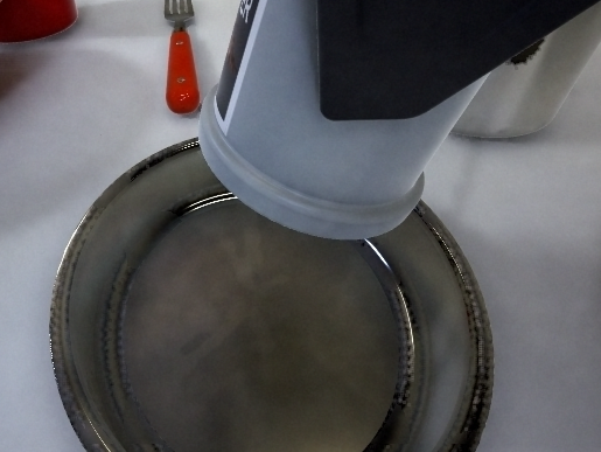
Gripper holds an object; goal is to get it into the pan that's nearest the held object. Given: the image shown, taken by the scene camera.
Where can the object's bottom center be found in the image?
(302, 149)
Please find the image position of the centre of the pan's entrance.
(260, 248)
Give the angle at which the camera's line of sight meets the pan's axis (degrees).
35.1°
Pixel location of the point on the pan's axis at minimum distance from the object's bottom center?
(265, 167)
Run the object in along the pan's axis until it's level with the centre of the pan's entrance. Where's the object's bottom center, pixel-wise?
(291, 229)
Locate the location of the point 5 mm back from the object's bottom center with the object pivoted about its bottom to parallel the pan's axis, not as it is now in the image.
(305, 131)
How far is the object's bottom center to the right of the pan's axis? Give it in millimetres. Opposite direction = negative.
7
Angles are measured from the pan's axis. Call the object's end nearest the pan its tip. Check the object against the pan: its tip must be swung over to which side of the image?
Right
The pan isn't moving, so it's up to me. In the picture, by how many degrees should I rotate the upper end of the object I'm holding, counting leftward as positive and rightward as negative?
12.6°
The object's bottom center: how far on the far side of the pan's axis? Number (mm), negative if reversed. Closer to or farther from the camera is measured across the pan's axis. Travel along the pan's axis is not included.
7
